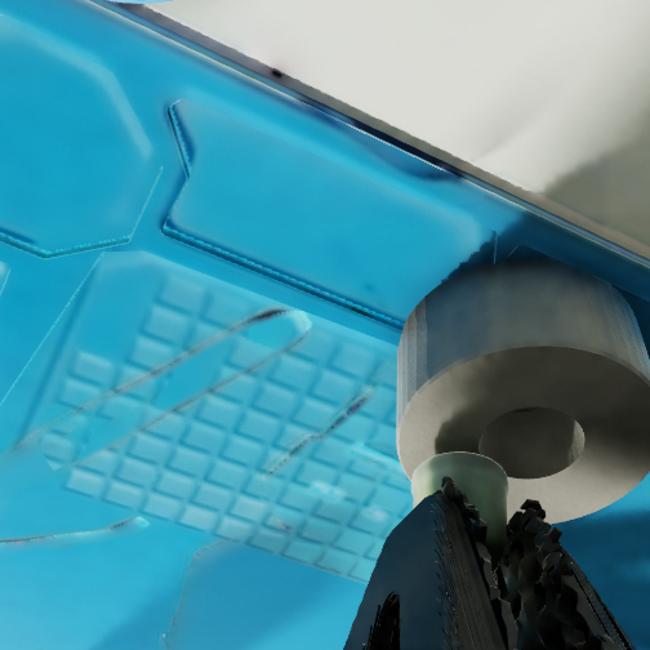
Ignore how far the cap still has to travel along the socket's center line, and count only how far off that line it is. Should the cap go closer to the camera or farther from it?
Closer

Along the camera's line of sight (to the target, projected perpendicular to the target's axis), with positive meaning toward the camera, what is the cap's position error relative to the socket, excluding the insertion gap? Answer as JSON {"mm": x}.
{"mm": -1.8}

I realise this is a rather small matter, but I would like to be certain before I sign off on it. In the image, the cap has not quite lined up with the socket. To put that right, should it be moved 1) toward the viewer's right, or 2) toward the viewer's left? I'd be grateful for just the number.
1

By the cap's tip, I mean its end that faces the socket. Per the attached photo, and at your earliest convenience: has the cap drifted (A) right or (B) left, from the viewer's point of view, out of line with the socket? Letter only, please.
B

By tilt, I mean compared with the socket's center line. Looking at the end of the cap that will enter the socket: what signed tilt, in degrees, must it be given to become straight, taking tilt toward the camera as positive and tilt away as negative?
-3°

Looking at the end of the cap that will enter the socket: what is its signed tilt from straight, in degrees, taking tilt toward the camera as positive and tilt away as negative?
3°

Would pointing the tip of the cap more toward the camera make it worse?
Yes

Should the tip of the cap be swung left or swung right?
It should be swung left.

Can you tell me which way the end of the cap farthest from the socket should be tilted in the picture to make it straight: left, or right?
Right

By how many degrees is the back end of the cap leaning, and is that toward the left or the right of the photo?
3°, toward the left.
